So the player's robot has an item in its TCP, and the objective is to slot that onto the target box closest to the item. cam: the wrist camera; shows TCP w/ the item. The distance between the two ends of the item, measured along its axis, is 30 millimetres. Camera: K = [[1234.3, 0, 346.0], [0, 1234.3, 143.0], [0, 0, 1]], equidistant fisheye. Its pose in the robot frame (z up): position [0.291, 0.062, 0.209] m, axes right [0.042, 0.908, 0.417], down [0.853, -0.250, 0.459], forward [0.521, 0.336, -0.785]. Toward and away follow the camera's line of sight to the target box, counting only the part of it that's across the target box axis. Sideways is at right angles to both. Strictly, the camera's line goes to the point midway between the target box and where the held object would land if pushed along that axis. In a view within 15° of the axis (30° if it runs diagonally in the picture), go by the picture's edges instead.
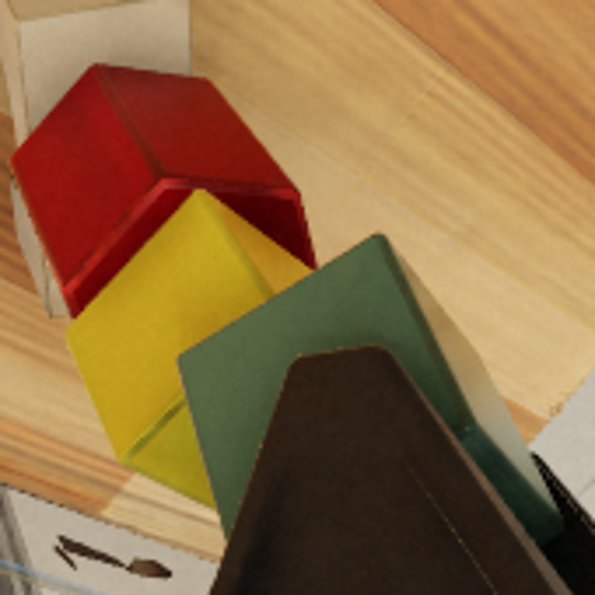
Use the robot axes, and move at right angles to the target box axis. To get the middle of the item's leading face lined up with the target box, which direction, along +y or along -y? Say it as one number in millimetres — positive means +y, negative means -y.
-7.6
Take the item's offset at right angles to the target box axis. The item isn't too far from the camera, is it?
No, it isn't.
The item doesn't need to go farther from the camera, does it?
Yes, it does.
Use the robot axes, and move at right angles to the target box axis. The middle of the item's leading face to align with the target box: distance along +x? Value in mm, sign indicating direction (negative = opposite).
13.5
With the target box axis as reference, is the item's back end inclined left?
Yes
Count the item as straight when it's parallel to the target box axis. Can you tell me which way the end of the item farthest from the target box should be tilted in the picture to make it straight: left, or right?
Right
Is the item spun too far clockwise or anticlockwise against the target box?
clockwise
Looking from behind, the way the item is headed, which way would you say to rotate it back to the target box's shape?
Counterclockwise.
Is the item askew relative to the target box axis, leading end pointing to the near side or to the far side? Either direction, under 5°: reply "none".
none
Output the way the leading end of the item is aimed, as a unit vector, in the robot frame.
[-0.12, 0.14, -0.98]
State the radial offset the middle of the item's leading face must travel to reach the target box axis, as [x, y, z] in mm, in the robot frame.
[13.5, -7.6, 0.0]
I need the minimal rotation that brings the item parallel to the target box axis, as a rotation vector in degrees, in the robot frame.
[-8, -7, 0]
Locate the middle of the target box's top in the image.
[269, 429]
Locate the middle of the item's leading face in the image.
[332, 354]
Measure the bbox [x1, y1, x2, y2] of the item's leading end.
[169, 224, 479, 463]
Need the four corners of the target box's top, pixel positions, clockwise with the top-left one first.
[278, 301], [410, 394], [262, 537], [117, 464]
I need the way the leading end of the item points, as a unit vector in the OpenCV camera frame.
[-0.29, -0.58, 0.76]
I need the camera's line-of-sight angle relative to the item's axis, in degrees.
49.4
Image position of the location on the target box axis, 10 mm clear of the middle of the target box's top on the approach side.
[300, 480]
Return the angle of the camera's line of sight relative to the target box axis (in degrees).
47.0
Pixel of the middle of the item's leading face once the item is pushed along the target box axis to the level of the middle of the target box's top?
[317, 333]
